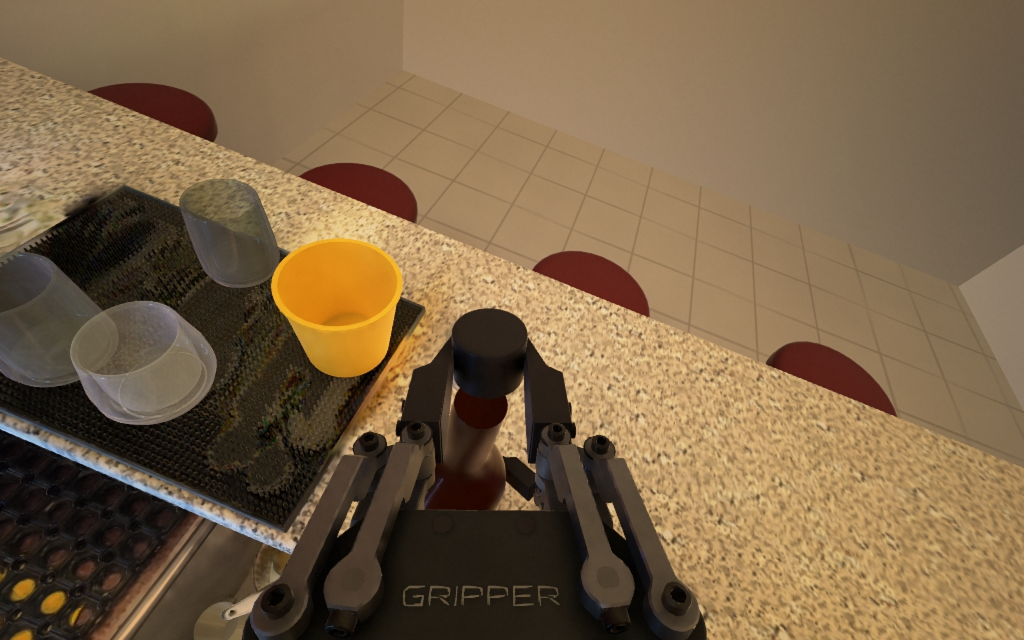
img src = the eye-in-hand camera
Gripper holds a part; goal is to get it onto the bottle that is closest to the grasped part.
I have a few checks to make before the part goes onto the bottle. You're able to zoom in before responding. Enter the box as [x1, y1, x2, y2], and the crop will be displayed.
[380, 330, 550, 500]
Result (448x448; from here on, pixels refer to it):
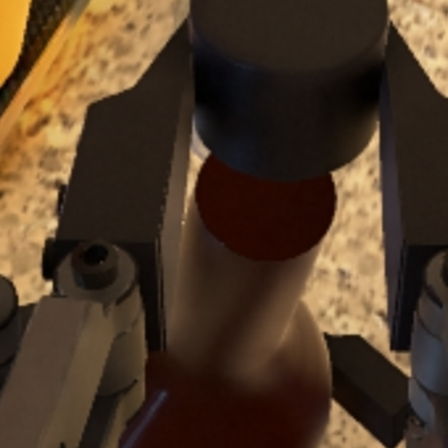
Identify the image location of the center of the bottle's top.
[267, 191]
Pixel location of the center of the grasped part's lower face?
[286, 109]
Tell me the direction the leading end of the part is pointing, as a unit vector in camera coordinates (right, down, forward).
[-0.06, 0.78, 0.62]
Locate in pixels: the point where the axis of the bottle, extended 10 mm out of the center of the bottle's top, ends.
[276, 167]
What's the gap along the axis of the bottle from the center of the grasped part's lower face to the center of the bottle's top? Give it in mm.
37.3 mm
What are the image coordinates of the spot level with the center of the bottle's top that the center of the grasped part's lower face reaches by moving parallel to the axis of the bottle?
[252, 207]
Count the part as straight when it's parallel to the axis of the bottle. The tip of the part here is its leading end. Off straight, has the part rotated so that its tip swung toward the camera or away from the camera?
Toward the camera
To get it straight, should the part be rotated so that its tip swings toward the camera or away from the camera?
Away from the camera
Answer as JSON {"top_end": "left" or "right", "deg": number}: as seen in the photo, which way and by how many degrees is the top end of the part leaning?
{"top_end": "left", "deg": 12}
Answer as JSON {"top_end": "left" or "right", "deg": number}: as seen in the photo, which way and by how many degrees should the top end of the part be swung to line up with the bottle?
{"top_end": "right", "deg": 12}
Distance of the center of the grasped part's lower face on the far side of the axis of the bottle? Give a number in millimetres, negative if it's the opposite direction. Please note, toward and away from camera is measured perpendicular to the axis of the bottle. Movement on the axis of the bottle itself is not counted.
-4.4
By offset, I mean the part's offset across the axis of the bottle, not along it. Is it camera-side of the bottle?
Yes.
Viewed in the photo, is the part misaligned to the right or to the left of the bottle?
Left
